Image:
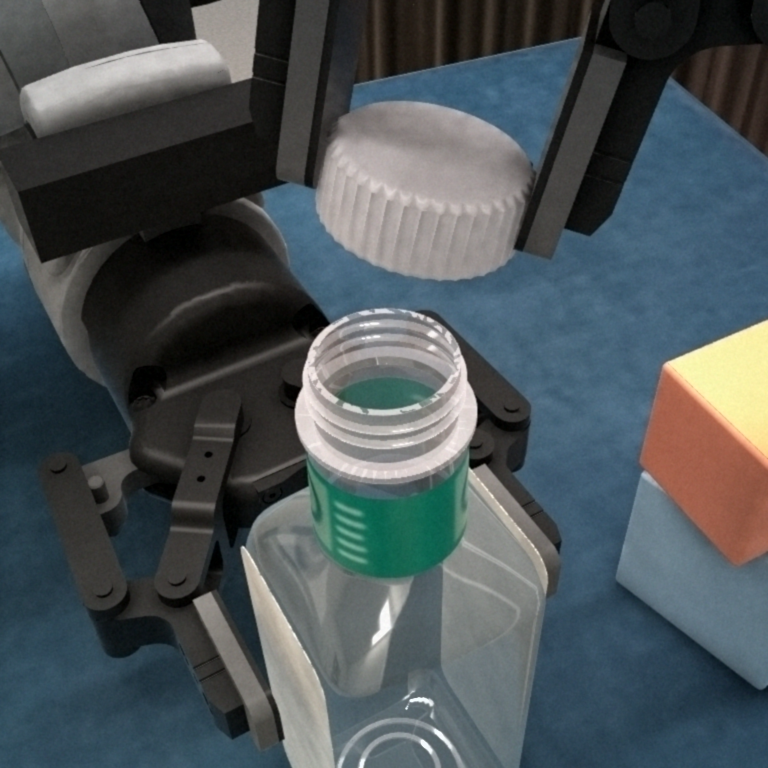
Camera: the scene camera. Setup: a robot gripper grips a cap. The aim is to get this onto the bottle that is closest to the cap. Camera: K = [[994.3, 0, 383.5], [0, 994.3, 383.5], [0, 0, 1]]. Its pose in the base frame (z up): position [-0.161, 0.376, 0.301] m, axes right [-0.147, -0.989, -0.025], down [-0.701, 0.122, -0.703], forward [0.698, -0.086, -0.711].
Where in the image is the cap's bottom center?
(417, 218)
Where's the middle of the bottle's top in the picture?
(384, 359)
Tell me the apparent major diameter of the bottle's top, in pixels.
155 px
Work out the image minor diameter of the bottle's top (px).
107 px
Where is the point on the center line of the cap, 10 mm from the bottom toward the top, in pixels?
(429, 169)
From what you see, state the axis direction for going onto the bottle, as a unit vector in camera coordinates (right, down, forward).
[0.02, 0.70, 0.71]
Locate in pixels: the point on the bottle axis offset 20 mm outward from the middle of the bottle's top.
(381, 279)
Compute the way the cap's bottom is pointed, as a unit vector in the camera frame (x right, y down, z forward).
[-0.18, 0.73, 0.65]
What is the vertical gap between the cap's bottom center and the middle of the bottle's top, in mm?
30 mm
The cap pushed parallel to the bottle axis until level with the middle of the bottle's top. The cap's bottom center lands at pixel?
(417, 342)
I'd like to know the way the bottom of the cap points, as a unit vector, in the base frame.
[-0.03, 0.22, -0.98]
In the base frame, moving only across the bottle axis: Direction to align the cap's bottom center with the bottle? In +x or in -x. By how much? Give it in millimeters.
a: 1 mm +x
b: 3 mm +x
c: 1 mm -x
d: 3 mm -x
d
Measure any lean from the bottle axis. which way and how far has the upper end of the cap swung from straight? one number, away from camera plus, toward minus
+4°
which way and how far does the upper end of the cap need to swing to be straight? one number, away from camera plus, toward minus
-4°
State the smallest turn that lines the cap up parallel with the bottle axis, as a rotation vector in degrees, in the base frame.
[-12, -2, 0]
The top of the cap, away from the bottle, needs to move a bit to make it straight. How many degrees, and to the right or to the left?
12° to the left
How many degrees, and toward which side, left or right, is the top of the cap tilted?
12 degrees, right
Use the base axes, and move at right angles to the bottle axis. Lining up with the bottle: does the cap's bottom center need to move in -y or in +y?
+y
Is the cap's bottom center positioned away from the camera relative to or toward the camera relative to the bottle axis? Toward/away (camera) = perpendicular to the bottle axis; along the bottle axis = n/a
away
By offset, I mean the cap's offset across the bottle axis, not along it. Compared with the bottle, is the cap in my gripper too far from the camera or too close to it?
It's too far from the camera.
